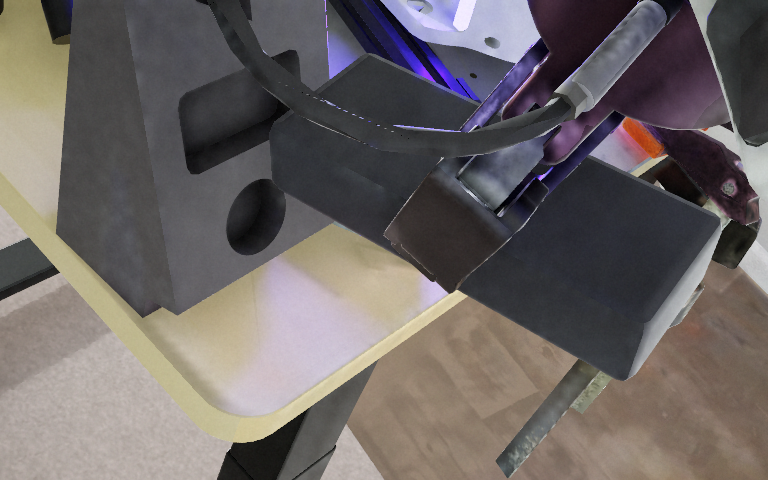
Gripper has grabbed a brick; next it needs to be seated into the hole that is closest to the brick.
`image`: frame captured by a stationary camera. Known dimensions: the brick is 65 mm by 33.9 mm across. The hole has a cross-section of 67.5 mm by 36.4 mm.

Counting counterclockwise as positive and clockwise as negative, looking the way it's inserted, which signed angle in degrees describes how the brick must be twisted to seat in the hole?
-9°
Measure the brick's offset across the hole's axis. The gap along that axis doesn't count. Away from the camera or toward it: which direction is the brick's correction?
Toward the camera.
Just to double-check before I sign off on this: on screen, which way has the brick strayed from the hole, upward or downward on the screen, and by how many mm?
Upward, 8 mm
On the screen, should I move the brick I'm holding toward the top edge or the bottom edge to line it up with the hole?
bottom
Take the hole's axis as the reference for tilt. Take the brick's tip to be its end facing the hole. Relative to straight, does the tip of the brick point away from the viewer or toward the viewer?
toward
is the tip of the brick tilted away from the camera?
no
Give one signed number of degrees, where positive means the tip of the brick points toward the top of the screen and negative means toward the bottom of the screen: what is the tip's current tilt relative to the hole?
7
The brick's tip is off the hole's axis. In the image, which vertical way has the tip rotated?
Up
